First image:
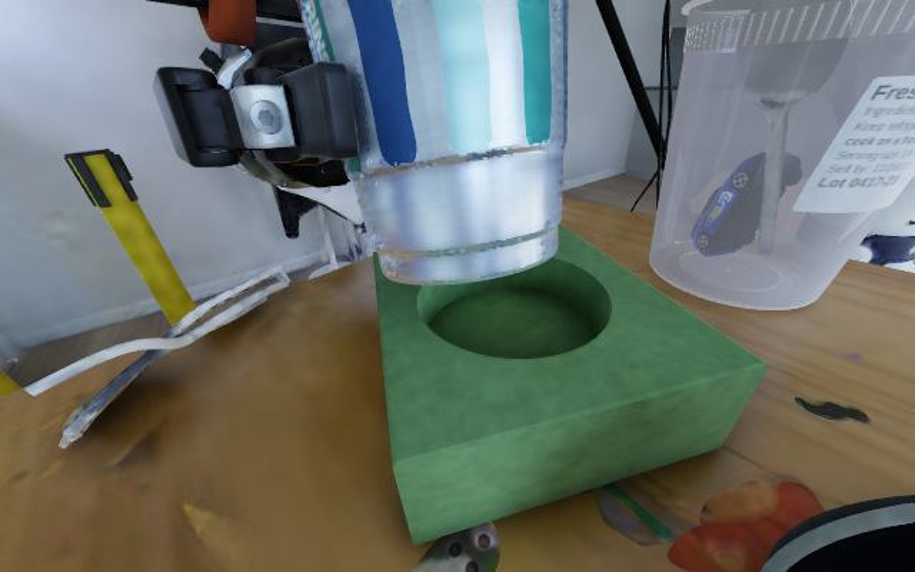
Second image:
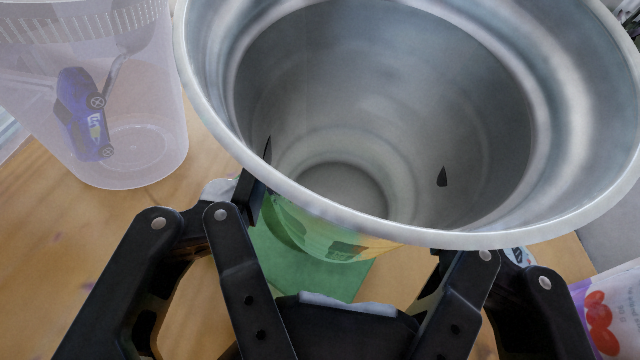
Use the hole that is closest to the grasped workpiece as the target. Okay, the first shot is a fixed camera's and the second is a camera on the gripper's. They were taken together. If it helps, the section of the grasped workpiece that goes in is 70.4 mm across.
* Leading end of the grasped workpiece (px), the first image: [468, 257]
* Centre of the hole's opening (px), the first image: [510, 292]
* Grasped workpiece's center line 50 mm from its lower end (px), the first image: [448, 113]
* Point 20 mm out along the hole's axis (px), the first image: [512, 247]
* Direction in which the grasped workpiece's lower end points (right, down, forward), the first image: [0.15, 0.94, 0.31]
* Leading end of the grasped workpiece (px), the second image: [336, 208]
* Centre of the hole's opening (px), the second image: [316, 202]
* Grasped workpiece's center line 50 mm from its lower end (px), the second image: [351, 172]
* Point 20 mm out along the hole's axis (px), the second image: [321, 186]
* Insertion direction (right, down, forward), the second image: [-0.19, 0.60, 0.78]
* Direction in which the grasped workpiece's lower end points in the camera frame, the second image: [-0.08, 0.42, 0.90]
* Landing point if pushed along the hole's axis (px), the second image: [330, 220]
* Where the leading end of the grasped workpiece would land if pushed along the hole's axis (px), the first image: [470, 292]
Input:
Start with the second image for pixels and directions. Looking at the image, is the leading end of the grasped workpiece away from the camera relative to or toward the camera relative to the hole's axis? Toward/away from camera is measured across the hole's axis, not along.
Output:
Toward
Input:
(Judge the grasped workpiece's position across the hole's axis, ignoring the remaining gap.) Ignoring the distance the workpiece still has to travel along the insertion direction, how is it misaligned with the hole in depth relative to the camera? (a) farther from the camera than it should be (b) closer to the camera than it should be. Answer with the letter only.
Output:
b
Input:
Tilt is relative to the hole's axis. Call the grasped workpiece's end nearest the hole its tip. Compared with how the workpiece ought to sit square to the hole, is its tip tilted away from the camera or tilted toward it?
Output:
Away from the camera
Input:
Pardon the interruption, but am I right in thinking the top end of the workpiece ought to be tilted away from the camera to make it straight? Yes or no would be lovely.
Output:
Yes
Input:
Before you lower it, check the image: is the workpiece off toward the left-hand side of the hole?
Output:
No
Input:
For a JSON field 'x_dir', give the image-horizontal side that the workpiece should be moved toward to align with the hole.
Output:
left
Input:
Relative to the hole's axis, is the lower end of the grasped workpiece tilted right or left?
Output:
Right
